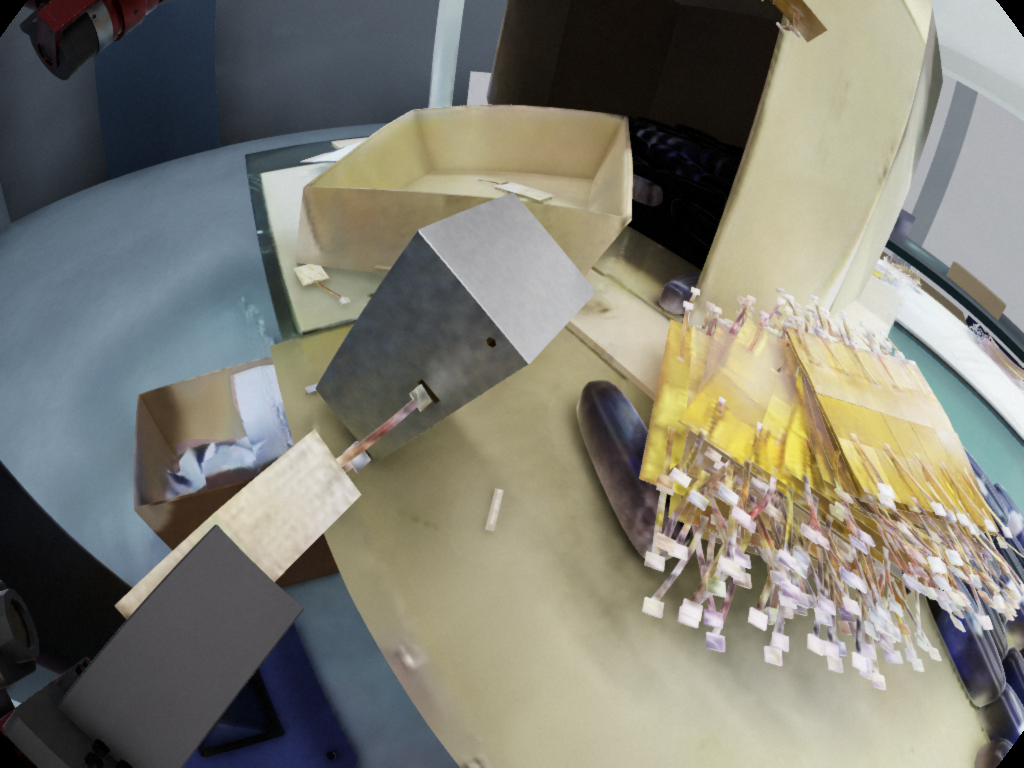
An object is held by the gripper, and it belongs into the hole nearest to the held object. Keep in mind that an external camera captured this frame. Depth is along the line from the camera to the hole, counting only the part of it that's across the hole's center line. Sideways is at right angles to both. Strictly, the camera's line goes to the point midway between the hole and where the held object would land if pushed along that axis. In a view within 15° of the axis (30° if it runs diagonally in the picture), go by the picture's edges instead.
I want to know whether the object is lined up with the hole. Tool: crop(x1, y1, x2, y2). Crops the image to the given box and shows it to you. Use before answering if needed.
crop(350, 360, 460, 470)
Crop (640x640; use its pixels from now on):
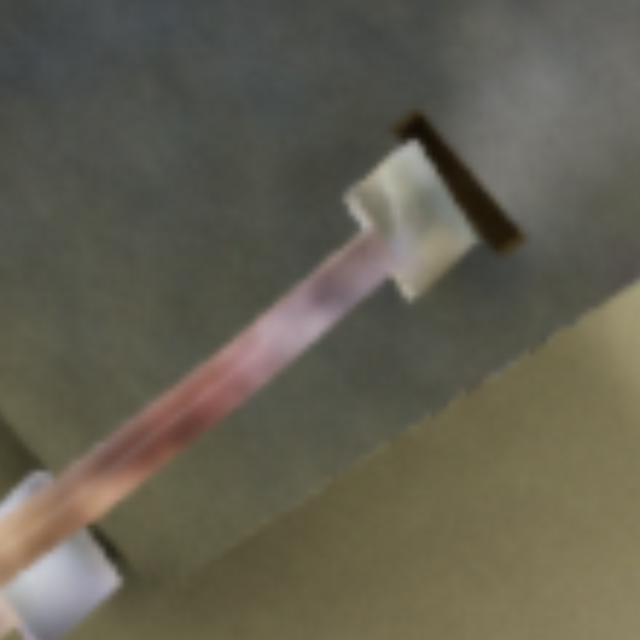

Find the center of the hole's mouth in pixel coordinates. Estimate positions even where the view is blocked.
(459, 183)

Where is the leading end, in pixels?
(443, 191)

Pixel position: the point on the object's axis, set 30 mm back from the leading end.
(101, 482)

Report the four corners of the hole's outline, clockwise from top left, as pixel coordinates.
(396, 133), (420, 113), (522, 234), (497, 252)

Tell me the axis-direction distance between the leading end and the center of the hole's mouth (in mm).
1.1 mm

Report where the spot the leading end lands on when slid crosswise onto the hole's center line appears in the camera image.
(447, 193)

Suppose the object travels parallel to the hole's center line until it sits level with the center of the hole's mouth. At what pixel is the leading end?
(454, 181)

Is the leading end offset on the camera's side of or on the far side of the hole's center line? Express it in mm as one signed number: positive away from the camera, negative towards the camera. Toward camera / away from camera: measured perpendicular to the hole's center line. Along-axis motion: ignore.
0.2

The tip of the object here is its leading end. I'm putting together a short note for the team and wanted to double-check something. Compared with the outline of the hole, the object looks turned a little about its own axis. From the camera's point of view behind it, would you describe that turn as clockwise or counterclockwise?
Clockwise

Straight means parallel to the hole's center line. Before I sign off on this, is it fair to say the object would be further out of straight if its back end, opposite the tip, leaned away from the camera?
No

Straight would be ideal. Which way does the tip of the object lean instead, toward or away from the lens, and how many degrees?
Away from the lens, 5°

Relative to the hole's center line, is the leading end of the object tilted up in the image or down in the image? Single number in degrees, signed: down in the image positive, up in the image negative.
1

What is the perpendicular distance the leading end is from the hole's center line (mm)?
0.3 mm
